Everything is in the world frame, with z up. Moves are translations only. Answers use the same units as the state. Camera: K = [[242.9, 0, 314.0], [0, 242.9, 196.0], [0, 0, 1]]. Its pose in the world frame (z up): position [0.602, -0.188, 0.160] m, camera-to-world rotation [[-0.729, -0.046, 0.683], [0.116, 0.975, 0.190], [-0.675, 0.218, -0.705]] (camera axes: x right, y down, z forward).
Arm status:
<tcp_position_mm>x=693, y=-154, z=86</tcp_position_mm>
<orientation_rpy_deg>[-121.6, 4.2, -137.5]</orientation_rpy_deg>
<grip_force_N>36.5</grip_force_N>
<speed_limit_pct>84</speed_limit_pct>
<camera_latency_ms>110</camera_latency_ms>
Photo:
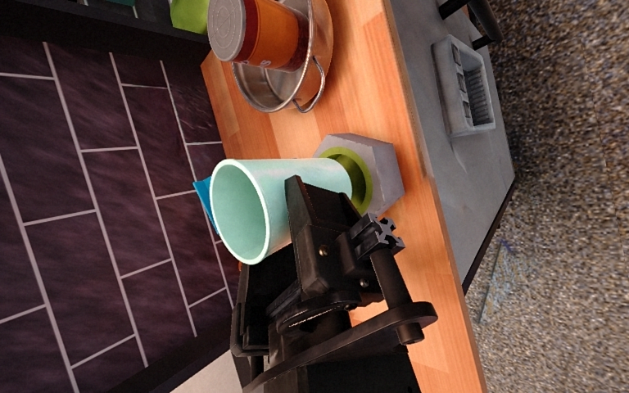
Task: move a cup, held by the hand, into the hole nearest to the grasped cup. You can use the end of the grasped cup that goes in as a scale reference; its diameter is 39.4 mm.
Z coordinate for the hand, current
86 mm

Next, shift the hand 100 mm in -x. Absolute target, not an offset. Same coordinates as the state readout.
x=593, y=-154, z=86

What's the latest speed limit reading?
84%
